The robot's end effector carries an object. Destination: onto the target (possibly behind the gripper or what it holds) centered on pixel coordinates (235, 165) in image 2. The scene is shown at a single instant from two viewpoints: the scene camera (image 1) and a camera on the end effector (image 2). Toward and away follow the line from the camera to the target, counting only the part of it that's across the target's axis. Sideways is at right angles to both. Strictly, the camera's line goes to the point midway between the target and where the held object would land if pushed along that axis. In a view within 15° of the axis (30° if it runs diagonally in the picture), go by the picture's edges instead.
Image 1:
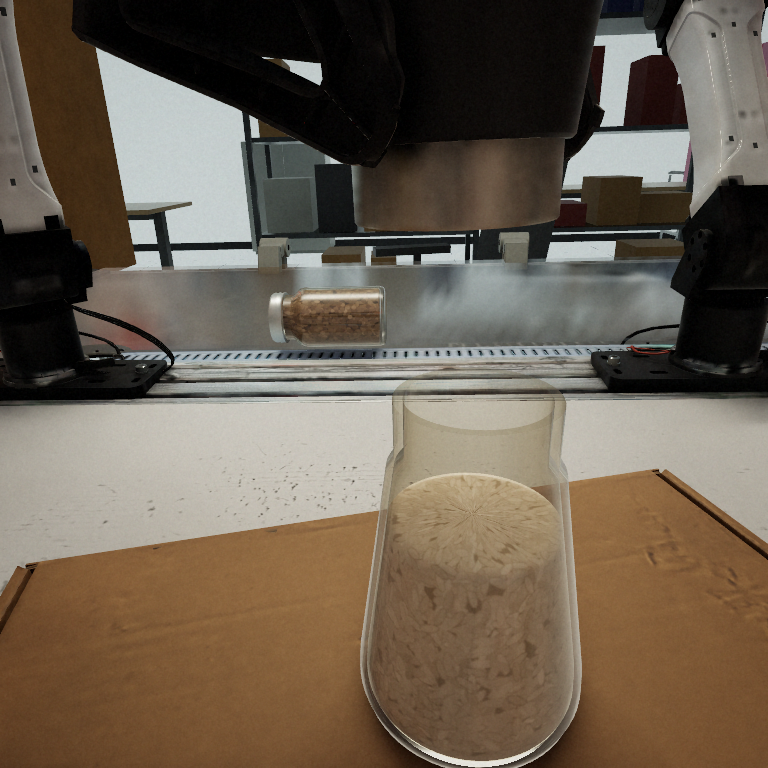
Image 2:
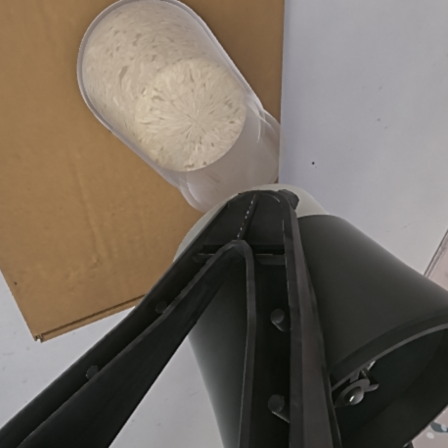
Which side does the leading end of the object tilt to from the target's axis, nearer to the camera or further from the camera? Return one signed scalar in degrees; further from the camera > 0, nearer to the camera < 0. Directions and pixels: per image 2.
-1
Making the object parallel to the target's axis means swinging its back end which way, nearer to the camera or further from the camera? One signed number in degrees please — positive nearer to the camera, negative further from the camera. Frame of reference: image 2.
1
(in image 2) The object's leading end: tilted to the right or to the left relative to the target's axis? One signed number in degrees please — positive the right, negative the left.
1
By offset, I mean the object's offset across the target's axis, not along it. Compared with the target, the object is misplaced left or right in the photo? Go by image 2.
Left
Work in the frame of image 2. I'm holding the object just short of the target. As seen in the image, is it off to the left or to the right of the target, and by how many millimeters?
To the left, 14 mm
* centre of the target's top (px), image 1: (477, 396)
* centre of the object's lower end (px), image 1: (454, 219)
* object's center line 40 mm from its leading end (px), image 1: (455, 18)
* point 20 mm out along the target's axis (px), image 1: (480, 313)
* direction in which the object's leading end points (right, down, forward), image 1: [0.04, 0.93, 0.37]
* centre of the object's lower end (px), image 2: (249, 254)
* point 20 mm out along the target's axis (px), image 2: (264, 198)
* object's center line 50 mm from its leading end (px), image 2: (358, 401)
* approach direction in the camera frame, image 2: [-0.48, -0.59, 0.65]
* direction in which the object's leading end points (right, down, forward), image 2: [-0.48, -0.61, 0.64]
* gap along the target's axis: 39 mm
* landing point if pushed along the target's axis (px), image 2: (192, 180)
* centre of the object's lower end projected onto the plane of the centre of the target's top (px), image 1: (452, 374)
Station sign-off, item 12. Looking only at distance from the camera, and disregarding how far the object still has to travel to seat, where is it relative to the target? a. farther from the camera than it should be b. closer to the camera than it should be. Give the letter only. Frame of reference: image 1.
a
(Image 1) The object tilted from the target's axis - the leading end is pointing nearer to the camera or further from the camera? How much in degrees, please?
0°
